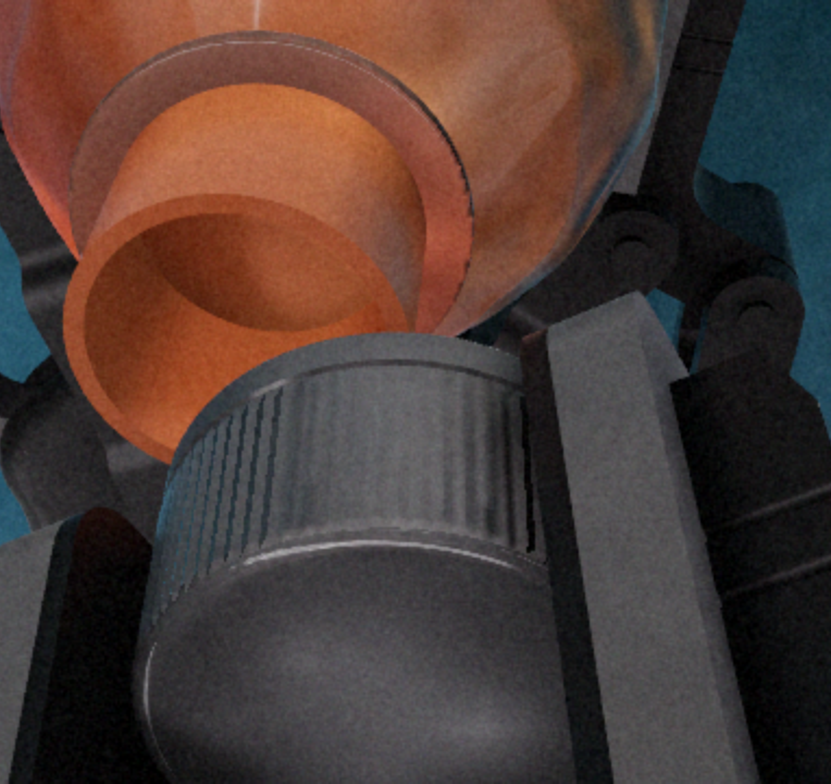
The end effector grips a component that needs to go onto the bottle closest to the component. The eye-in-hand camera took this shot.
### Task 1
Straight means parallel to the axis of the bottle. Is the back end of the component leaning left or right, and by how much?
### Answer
Right, 4°
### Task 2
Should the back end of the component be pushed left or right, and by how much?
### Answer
Left, 4°
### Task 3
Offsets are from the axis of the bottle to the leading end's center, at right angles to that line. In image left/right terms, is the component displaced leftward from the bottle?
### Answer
No
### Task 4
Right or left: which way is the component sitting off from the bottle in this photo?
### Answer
right
